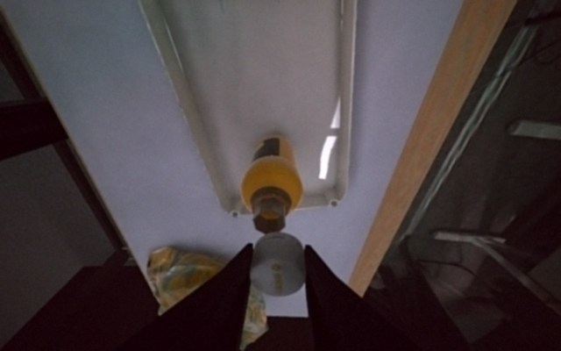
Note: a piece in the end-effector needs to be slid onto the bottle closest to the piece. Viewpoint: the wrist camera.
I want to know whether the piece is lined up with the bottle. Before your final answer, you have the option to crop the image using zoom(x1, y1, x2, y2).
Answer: zoom(210, 190, 340, 320)
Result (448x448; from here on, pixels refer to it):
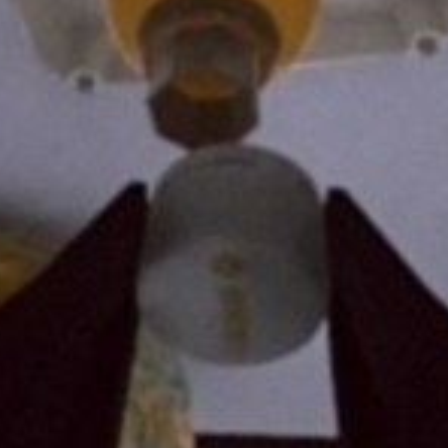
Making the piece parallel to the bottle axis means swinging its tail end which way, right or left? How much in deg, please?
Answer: 1° right
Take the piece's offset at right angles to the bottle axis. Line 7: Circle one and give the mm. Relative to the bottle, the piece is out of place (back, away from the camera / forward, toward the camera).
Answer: Forward, toward the camera, 4 mm
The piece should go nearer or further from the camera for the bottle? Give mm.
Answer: Further, 4 mm.
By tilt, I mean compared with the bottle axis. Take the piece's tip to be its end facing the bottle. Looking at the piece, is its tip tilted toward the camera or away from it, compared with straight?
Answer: away
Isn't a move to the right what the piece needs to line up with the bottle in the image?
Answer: No
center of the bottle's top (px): [203, 113]
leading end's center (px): [236, 209]
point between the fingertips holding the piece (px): [236, 212]
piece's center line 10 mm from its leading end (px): [234, 257]
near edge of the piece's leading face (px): [240, 142]
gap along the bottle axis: 0.027 m
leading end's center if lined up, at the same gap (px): [195, 222]
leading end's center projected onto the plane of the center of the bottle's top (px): [237, 101]
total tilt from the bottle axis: 6°
